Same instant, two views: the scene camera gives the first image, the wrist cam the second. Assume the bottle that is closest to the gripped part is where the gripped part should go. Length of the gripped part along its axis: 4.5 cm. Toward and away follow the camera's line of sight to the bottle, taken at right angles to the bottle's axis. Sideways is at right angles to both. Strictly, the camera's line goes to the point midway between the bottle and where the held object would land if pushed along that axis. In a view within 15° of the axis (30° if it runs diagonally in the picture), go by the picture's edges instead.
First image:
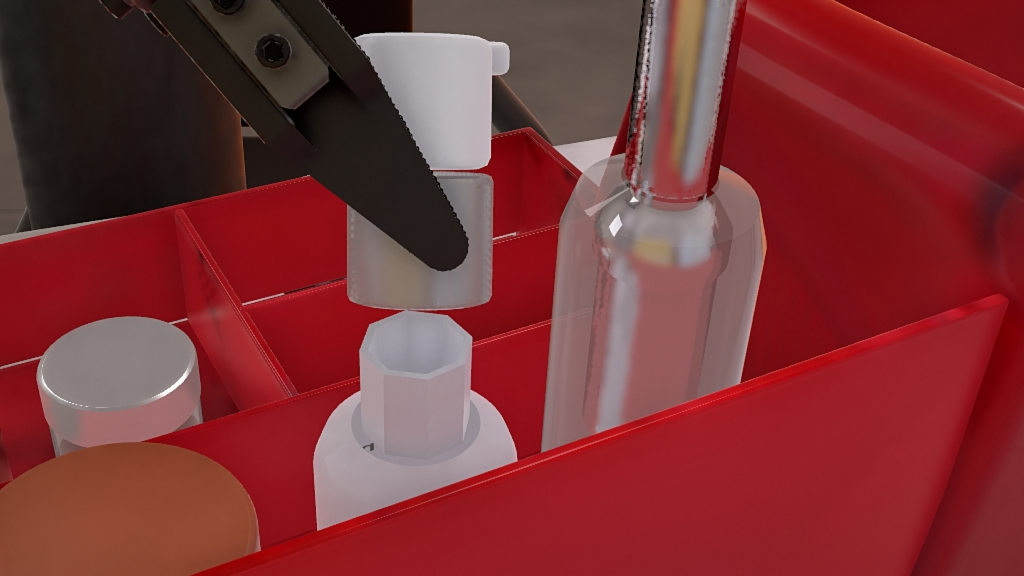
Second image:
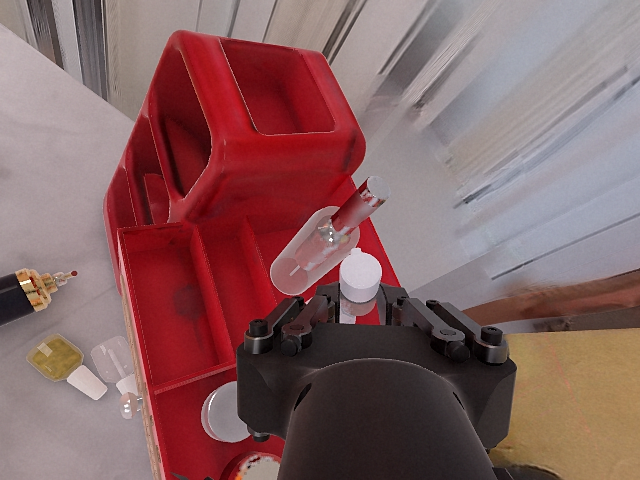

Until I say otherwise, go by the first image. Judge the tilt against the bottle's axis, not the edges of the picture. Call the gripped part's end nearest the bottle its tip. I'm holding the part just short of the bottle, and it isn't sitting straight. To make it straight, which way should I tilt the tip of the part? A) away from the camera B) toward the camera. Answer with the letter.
A
